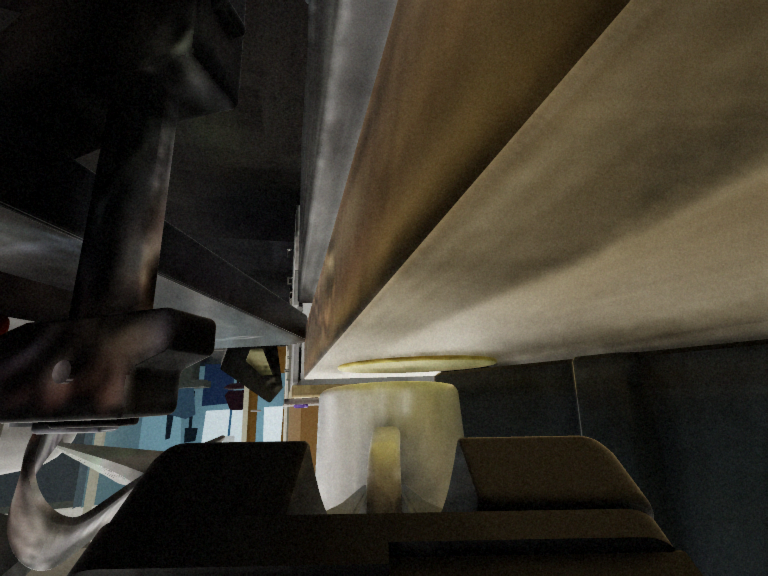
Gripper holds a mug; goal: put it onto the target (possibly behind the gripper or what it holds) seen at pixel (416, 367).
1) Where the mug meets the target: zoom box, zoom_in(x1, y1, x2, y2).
zoom_in(190, 206, 560, 576)
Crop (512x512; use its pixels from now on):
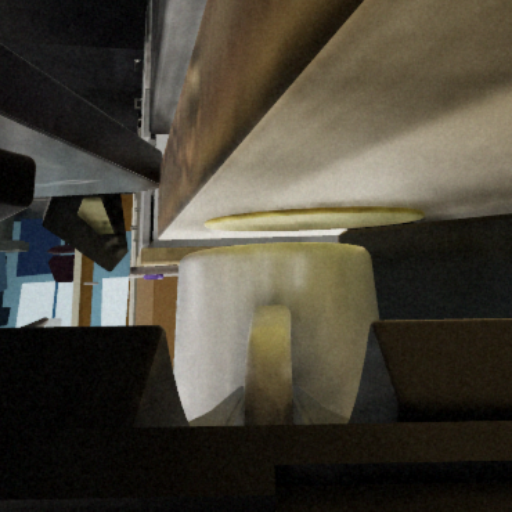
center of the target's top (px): (312, 224)
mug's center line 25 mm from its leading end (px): (277, 321)
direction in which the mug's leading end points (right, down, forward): [-0.04, -0.93, 0.36]
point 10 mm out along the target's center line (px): (314, 254)
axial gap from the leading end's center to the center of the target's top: 8 mm
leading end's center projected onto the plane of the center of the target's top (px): (273, 231)
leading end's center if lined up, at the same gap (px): (314, 249)
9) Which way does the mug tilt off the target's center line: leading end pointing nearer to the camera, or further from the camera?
further
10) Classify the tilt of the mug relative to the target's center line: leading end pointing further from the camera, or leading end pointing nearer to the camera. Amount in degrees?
4° further
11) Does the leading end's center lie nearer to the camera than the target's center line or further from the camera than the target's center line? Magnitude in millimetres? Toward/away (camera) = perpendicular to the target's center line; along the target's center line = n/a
Unclear from this view: somewhere between 20 mm further and 43 mm further. A closer look or another angle would help.
